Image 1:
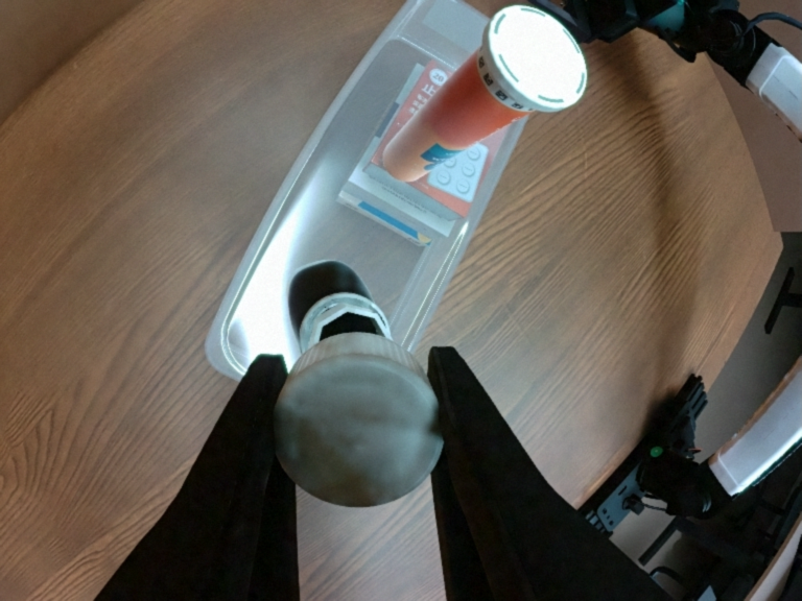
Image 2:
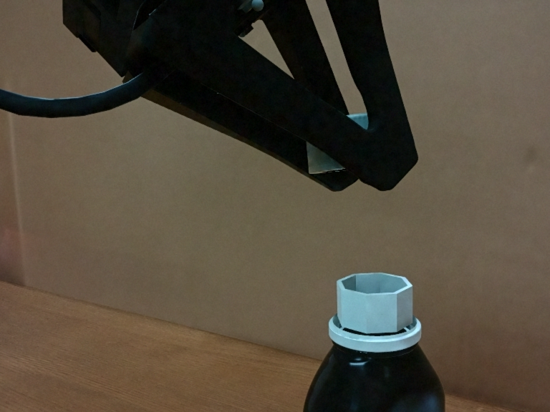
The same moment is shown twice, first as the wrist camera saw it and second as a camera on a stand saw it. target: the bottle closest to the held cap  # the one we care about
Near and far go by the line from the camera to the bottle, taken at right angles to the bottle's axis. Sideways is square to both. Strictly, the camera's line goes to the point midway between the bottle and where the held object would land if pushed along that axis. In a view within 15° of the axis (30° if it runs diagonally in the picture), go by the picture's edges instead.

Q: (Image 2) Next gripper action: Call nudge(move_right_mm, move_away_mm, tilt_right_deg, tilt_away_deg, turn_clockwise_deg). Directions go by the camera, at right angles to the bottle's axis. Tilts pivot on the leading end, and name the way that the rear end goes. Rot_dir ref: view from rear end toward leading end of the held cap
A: nudge(5.3, -3.1, 6, -8, 0)
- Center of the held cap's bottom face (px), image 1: (357, 404)
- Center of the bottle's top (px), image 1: (352, 348)
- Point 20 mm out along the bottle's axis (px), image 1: (365, 365)
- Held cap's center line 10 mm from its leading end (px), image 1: (357, 426)
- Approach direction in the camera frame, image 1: [-0.28, -0.09, 0.96]
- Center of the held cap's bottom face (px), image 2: (355, 168)
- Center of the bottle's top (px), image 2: (373, 283)
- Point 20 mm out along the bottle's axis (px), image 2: (373, 222)
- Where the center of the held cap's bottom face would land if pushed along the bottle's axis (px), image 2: (357, 280)
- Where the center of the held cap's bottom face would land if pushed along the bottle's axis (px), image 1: (335, 360)
